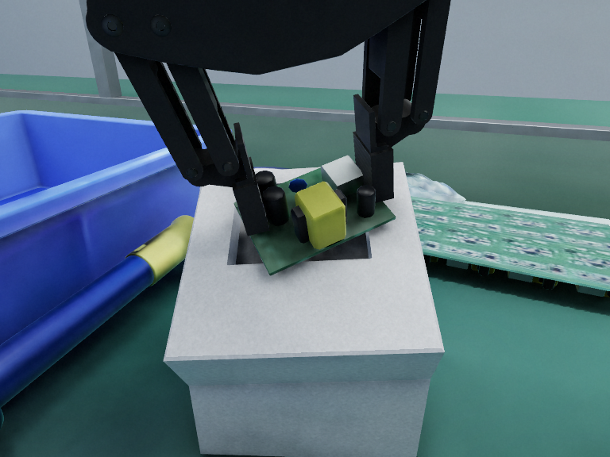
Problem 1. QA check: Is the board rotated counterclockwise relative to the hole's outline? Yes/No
Yes
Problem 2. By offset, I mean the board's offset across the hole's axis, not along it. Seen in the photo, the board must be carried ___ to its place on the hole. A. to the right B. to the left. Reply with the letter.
B
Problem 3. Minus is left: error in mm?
5 mm
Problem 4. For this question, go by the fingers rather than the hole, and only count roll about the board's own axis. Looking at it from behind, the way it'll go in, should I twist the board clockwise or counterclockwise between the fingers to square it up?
clockwise
